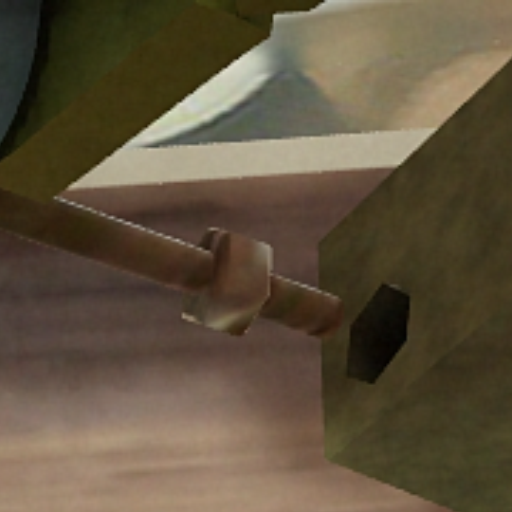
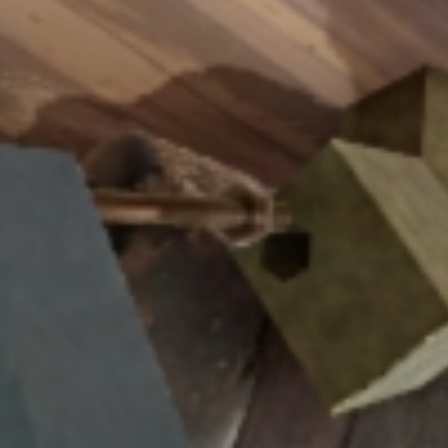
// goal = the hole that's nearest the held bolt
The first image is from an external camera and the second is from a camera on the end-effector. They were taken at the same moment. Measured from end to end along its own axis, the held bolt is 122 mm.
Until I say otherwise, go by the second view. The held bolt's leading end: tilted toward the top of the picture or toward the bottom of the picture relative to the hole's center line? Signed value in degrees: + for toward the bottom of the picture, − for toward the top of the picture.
-0.3
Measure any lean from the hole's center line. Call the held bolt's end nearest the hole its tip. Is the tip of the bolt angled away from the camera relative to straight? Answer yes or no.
no
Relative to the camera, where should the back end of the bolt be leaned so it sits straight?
Toward the camera
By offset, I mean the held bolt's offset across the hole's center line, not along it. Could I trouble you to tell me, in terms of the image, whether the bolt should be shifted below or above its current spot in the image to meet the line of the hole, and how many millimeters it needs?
Below, 6 mm
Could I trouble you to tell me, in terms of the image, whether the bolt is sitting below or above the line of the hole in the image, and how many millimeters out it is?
Above, 6 mm
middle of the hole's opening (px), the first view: [377, 333]
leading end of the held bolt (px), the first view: [332, 318]
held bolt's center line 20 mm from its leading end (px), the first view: [156, 258]
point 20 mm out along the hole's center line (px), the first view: [206, 255]
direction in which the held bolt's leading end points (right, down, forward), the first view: [0.79, 0.23, 0.57]
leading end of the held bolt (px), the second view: [282, 216]
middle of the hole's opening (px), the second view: [285, 250]
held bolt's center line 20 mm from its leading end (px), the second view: [216, 212]
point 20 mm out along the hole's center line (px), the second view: [228, 249]
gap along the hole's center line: 2 mm
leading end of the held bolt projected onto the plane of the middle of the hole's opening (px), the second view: [287, 216]
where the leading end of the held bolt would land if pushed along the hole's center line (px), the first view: [349, 326]
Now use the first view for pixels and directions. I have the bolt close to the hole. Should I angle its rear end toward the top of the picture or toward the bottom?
Top
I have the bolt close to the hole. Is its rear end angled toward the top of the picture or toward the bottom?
Bottom
